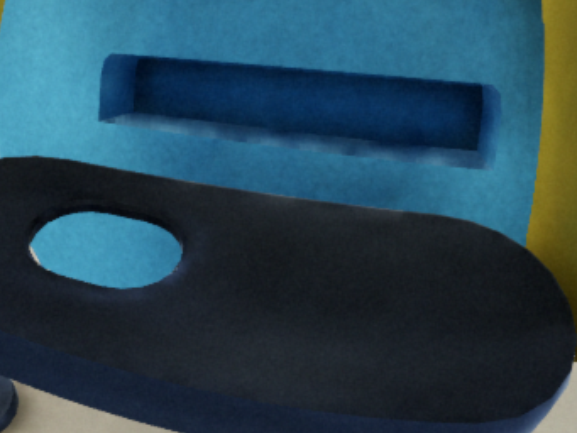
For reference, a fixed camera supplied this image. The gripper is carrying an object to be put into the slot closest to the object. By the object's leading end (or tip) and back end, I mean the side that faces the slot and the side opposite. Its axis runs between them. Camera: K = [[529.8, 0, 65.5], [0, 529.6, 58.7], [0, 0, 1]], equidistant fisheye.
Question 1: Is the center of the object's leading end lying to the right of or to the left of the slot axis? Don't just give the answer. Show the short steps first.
Leading end at (247, 205), slot at (289, 108)
Gap along the axis ≈ 27.6 mm
Pushed straight in, it lands at (297, 142)
Its miss has a component of 9.9 px to the right
Scale that way ≈ 7.54 px/mm
Offset = 9.9 / 7.54 = 1.3 mm
So: Right
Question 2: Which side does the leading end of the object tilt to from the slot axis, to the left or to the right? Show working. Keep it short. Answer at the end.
Leading end at (247, 205)
10 mm back along its center line: (223, 290)
If it were straight, that would be at (208, 251)
The difference has a component of 16.8 px to the right
At about 14.91 px/mm, that's 16.8 / 14.91 = 1.1 mm
Its back end leans asin(1.1 / 10) = 6° that way, so its leading end points to the left
So: Left
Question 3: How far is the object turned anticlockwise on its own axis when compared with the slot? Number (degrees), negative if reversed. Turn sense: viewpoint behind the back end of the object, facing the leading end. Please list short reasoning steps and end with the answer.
Across its leading end, its midline runs from (21, 163) to (484, 234)
Matched to the slot, that would run from (23, 173) to (488, 223)
So it's rolled about 3° clockwise
So: -3
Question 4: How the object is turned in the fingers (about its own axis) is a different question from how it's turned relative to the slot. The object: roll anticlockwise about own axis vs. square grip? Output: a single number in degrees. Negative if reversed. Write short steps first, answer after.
Across its leading end, its midline runs from (21, 163) to (484, 234)
Square in the fingers, that would run from (21, 159) to (482, 238)
So it's rolled about 1° anticlockwise
So: +1
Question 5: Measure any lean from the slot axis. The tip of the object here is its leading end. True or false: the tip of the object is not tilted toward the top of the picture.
False
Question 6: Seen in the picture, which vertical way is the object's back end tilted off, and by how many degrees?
Down, 16°
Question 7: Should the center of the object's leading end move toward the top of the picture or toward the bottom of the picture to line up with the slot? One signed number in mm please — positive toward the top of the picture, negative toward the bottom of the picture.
+4.3
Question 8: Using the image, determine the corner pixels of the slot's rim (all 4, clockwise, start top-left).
(101, 52), (504, 85), (493, 170), (98, 121)
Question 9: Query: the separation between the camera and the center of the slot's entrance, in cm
6.9 cm
